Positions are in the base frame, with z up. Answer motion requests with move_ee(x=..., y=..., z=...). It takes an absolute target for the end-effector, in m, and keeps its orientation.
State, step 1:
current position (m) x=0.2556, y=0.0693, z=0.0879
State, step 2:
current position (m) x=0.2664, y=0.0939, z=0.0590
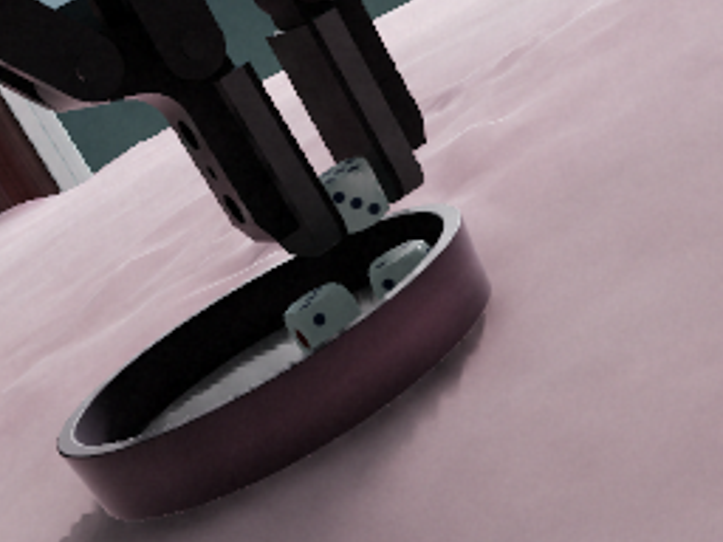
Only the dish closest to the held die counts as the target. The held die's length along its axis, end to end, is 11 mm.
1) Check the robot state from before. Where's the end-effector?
x=0.2664, y=0.0939, z=0.0590
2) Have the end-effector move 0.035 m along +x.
move_ee(x=0.3014, y=0.0939, z=0.0590)
